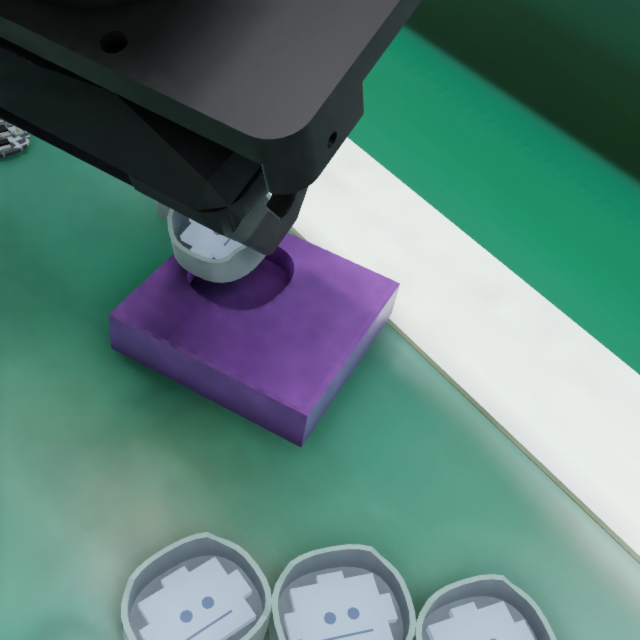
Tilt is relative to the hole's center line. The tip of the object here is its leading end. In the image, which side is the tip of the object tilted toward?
Right
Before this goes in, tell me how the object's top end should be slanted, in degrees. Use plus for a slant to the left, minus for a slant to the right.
-7°
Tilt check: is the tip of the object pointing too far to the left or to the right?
right
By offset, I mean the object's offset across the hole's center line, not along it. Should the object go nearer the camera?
Yes
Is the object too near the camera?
No
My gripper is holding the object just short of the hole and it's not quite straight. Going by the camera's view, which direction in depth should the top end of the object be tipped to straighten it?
Away from the camera
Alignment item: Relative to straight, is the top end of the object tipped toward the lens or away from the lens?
The top end is tipped 12° toward the lens.
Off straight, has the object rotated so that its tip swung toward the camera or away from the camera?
Away from the camera
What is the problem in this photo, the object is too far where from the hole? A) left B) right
A
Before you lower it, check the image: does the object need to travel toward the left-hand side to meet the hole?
No
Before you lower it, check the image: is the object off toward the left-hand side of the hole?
Yes
